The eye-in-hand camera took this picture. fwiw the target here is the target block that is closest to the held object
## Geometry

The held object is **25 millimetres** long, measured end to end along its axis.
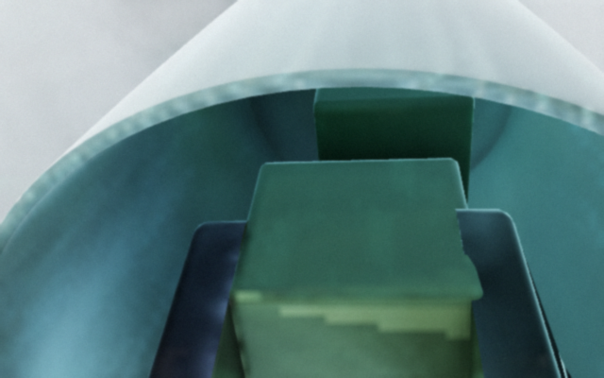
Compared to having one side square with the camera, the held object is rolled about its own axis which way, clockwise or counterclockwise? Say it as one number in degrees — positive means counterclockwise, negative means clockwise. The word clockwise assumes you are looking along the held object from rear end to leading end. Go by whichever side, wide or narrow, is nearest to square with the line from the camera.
3
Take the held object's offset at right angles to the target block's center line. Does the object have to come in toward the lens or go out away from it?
out
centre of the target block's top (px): x=393, y=169
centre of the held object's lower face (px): x=360, y=234
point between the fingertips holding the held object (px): x=357, y=277
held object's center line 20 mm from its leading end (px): x=358, y=344
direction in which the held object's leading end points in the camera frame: [0.09, -0.57, 0.82]
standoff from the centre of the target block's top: 21 mm
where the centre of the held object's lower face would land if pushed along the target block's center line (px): x=363, y=155
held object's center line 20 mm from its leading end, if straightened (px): x=356, y=343
